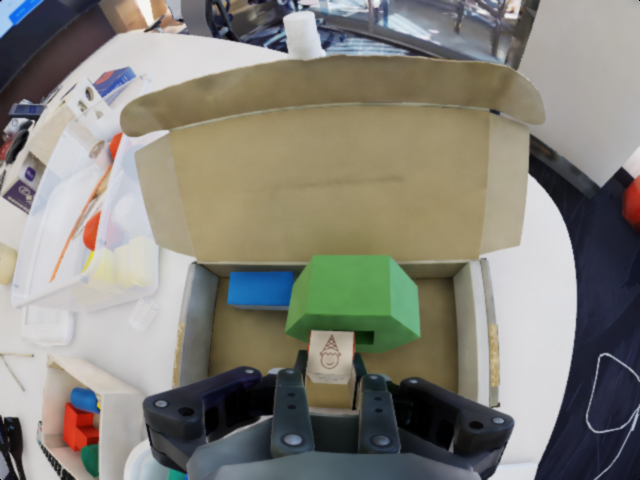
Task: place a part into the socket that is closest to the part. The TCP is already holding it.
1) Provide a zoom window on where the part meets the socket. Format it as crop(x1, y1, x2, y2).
crop(270, 280, 410, 420)
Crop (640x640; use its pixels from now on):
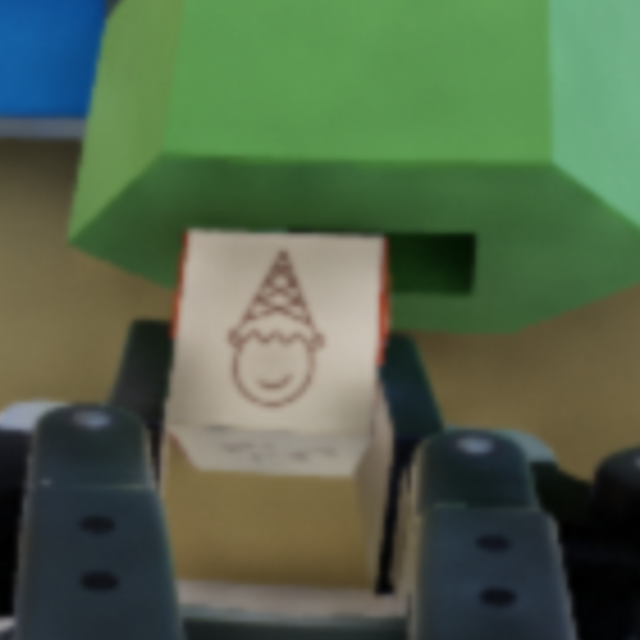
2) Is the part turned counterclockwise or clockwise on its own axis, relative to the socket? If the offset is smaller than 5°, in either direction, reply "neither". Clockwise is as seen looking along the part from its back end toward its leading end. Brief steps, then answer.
Across its leading end, its midline runs from (198, 265) to (389, 272)
Matched to the socket, that would run from (198, 266) to (389, 271)
So it's rolled about 1° clockwise
So: neither
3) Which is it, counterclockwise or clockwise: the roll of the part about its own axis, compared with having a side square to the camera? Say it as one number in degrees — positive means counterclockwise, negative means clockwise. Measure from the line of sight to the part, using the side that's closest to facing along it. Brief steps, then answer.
Across its leading end, its midline runs from (198, 265) to (389, 272)
Square to the camera, that would run from (197, 262) to (388, 275)
So it's rolled about 6° counterclockwise
So: +6
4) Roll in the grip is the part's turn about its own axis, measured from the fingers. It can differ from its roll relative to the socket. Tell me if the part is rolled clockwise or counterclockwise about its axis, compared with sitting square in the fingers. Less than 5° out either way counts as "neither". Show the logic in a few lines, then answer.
Across its leading end, its midline runs from (198, 265) to (389, 272)
Square in the fingers, that would run from (197, 260) to (388, 277)
So it's rolled about 9° counterclockwise
So: Counterclockwise
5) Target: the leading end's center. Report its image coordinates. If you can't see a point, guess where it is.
(293, 270)
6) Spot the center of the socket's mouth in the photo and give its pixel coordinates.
(371, 264)
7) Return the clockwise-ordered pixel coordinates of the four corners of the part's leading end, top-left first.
(183, 228), (388, 234), (390, 304), (211, 298)
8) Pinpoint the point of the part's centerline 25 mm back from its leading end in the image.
(279, 436)
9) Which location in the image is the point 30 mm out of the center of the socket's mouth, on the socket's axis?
(356, 464)
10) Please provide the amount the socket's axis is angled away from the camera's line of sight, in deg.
73°
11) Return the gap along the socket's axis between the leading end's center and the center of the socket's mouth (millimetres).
2.4 mm
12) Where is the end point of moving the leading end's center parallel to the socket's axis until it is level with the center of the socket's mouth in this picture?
(294, 254)
